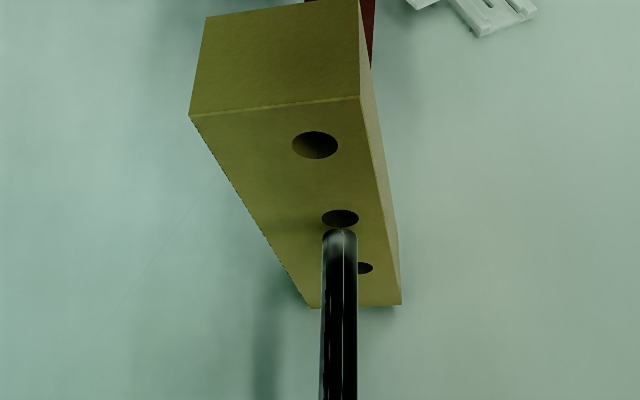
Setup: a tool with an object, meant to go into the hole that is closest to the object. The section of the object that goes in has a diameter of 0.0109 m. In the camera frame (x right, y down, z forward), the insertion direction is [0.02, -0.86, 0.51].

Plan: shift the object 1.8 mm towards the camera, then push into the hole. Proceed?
Not yet. Tilt the object's back end 5° towards the camera, pivoting on its leading end. Then make that move, and guide it straight in.
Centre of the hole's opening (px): (340, 218)
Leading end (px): (340, 233)
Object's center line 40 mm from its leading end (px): (338, 364)
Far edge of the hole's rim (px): (340, 227)
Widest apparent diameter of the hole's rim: 38 px
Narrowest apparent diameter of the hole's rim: 18 px
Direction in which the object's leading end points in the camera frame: [0.03, -0.90, 0.43]
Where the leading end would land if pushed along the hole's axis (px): (340, 221)
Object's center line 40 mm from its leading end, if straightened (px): (339, 361)
